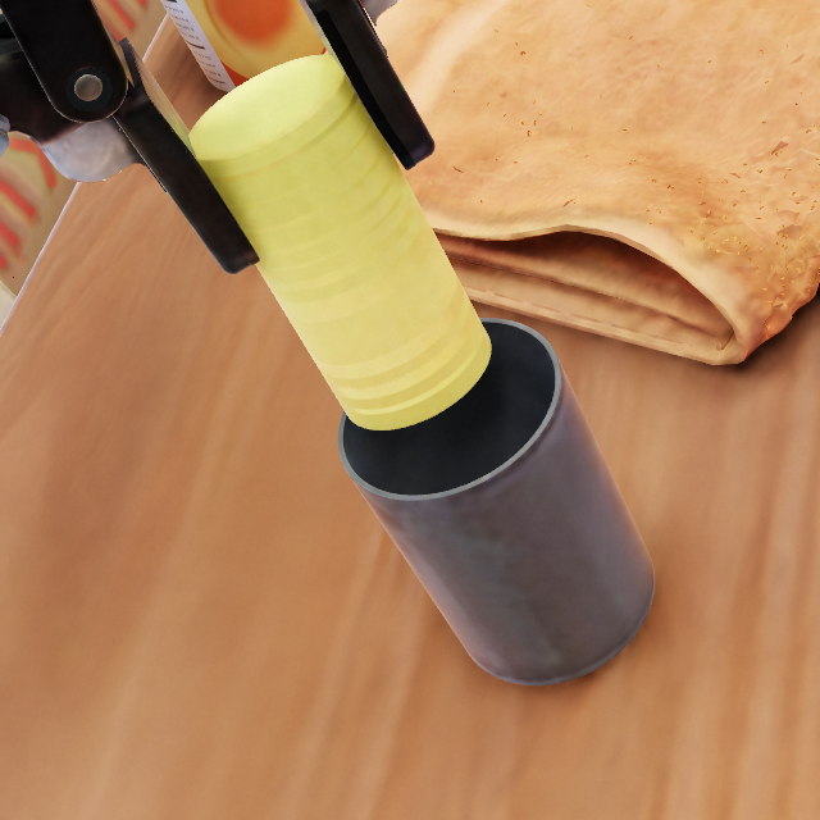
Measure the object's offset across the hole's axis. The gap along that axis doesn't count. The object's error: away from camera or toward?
Away from the camera.
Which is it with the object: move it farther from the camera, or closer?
Move it closer to the camera, 5.6 mm.
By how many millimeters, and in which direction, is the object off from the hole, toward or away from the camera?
5.6 mm away from the camera
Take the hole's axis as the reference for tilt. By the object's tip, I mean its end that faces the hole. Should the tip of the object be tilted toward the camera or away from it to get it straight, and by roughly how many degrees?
Away from the camera, 9°
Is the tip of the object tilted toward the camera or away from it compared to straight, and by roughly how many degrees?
Toward the camera, 9°
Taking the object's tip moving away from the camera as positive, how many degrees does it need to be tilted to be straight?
9°
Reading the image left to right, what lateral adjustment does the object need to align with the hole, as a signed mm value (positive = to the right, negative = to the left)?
+2.0 mm
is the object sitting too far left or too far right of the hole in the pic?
too far left
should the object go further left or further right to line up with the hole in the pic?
further right
